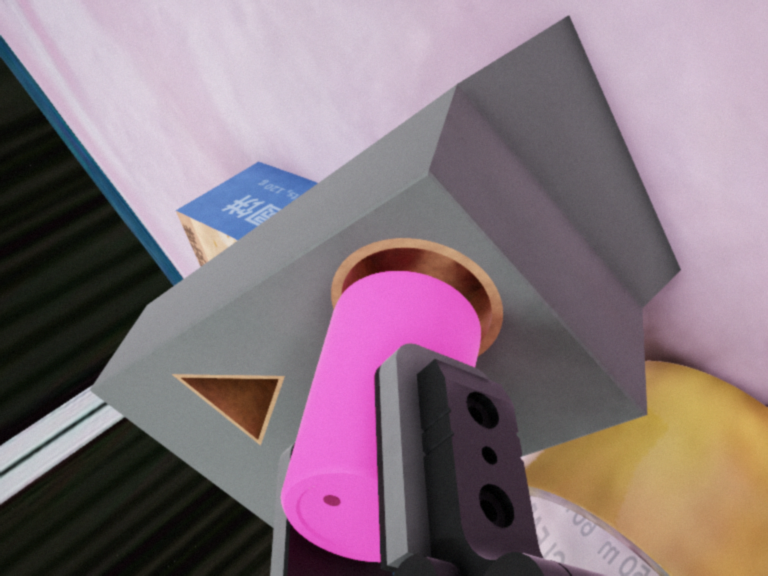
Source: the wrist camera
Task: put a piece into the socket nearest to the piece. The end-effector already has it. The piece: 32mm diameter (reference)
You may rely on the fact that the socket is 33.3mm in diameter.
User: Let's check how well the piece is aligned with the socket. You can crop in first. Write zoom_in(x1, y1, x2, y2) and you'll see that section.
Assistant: zoom_in(150, 126, 600, 576)
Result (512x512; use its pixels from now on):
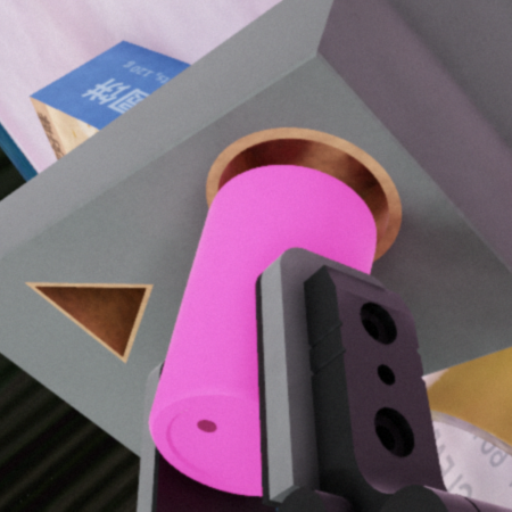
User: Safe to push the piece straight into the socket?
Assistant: No. Swing the piece's back end 2° left, pivoting on its leading end. Move the piece 0.6 mm right and 1.6 mm to the near side. Then slide it straight in.
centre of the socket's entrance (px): [301, 207]
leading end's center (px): [291, 230]
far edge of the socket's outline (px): [285, 264]
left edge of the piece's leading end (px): [209, 209]
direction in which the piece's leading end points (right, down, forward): [0.18, -0.64, 0.75]
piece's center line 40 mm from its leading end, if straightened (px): [240, 408]
